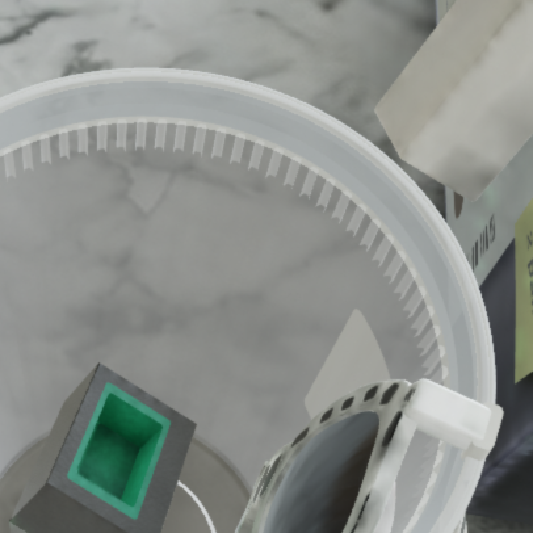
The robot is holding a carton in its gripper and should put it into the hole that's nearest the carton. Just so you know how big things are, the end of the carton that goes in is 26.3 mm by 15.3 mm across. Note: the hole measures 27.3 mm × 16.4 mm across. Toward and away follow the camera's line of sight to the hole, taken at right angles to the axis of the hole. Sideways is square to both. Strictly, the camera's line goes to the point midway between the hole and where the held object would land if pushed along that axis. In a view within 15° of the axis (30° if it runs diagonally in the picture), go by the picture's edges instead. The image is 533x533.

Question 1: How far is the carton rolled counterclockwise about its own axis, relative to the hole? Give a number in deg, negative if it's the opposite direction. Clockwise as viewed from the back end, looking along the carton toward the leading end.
5

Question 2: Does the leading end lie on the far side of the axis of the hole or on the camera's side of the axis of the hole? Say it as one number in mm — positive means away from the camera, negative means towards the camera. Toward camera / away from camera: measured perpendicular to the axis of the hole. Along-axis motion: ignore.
0

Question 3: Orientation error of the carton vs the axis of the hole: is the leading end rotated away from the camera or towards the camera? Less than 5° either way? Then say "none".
towards

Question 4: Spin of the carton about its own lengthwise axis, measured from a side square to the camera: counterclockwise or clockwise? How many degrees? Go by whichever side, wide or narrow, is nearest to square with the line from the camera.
21° counterclockwise
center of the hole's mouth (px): (121, 448)
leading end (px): (420, 154)
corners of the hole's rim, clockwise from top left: (109, 391), (163, 425), (133, 508), (75, 472)
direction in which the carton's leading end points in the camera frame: [-0.49, 0.76, 0.43]

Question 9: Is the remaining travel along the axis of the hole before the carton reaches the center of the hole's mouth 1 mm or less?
no
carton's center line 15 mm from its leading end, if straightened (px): (480, 95)
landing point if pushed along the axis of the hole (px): (122, 447)
